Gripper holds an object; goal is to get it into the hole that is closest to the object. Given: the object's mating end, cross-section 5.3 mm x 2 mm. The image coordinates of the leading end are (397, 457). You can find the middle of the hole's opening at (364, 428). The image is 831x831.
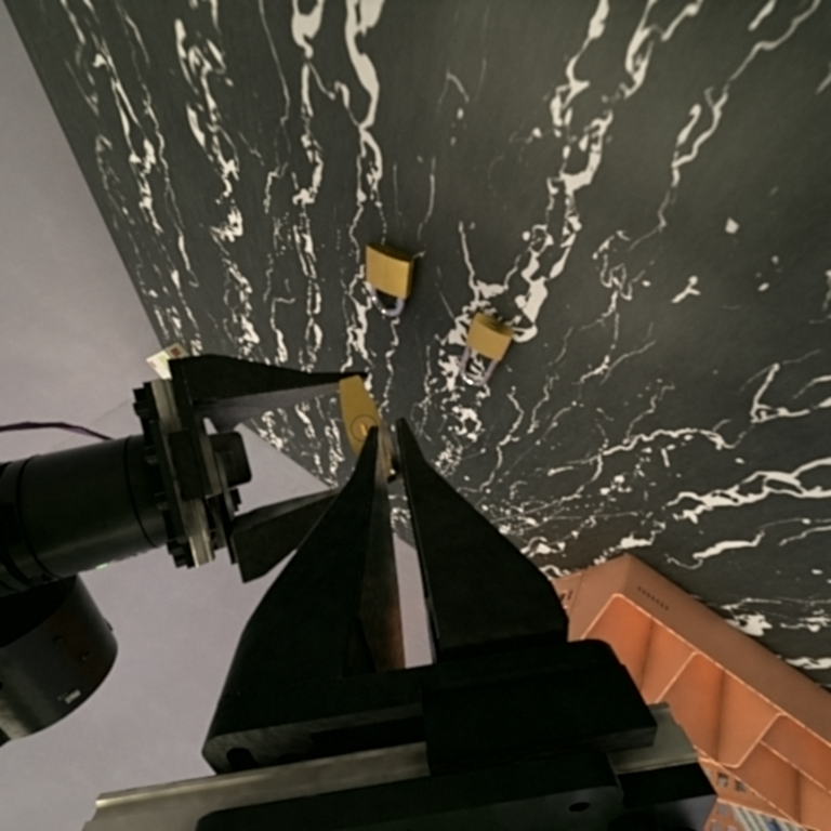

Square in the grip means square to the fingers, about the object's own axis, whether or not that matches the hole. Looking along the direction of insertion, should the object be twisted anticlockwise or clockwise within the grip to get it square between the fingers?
clockwise
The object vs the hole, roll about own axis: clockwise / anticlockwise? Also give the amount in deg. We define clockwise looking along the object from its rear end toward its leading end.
2 degrees anticlockwise
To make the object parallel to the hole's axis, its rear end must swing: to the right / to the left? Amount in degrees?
3 degrees right
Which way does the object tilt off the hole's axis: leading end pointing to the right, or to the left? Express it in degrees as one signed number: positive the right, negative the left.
3
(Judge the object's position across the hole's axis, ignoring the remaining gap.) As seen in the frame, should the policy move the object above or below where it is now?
Above
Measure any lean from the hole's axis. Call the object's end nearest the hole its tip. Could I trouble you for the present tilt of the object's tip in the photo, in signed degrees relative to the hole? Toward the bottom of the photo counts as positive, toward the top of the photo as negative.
+4°
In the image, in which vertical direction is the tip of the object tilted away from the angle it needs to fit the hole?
Down
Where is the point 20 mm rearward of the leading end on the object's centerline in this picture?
(394, 454)
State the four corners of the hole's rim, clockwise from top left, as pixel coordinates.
(359, 422), (364, 420), (369, 434), (363, 435)
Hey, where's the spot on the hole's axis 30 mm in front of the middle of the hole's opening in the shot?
(357, 424)
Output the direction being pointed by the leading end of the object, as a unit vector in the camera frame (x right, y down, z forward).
[0.01, 0.16, 0.99]
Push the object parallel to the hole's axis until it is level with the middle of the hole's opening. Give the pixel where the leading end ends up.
(397, 456)
